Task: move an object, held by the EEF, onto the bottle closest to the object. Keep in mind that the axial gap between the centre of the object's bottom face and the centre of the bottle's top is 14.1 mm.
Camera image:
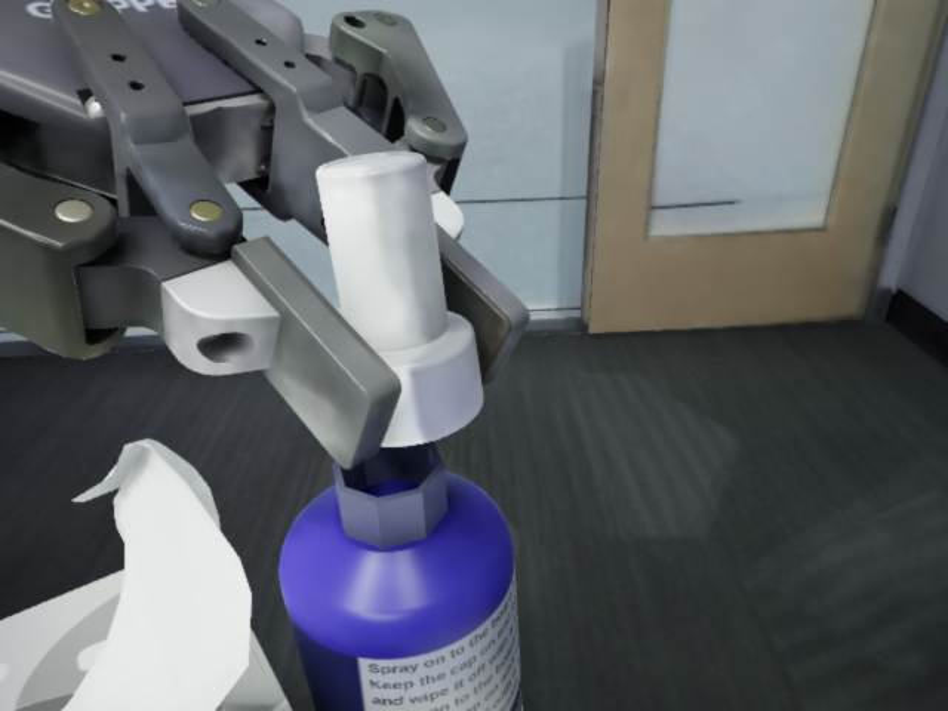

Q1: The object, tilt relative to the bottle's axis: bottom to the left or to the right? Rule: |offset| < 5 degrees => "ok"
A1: ok

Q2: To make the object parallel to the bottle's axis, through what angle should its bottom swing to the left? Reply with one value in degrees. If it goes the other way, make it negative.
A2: 3

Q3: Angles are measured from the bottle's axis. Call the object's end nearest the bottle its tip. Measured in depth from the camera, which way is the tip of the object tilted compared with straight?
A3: Toward the camera

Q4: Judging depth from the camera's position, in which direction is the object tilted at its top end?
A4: Away from the camera's position
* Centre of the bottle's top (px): (388, 464)
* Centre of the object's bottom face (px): (409, 406)
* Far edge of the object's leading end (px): (405, 373)
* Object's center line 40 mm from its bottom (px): (377, 199)
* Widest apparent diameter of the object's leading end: 150 px
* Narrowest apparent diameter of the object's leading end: 73 px
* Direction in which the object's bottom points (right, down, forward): [0.10, 0.90, 0.43]
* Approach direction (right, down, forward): [0.03, 0.88, 0.48]
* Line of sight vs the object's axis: 61 degrees
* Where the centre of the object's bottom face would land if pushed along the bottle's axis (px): (415, 464)
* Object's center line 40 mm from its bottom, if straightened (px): (392, 201)
